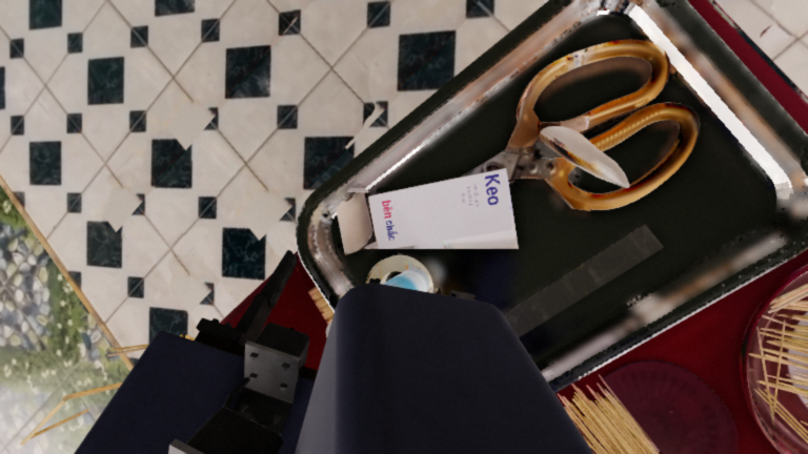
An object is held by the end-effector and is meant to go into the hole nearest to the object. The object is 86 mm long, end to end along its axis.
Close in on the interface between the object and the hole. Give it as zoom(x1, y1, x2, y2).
zoom(330, 210, 470, 350)
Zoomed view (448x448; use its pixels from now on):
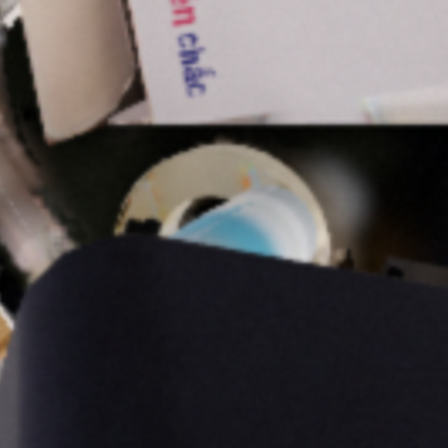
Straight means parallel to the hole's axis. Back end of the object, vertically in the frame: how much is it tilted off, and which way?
9.6°, down
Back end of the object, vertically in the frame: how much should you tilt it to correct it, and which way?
9.6°, up
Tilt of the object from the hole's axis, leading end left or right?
Right
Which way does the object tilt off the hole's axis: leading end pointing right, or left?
Right
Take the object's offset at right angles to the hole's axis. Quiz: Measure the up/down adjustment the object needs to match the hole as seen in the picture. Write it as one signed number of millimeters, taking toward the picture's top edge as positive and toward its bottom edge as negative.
-8 mm
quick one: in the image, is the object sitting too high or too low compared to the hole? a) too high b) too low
a
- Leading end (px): (272, 231)
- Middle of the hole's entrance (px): (214, 255)
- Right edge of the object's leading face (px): (317, 237)
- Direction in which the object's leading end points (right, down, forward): [0.46, -0.18, 0.87]
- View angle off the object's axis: 32.5°
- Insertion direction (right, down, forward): [0.23, -0.02, 0.97]
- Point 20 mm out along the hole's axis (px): (190, 273)
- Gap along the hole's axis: 10 mm
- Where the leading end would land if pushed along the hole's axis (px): (281, 224)
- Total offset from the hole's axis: 17 mm
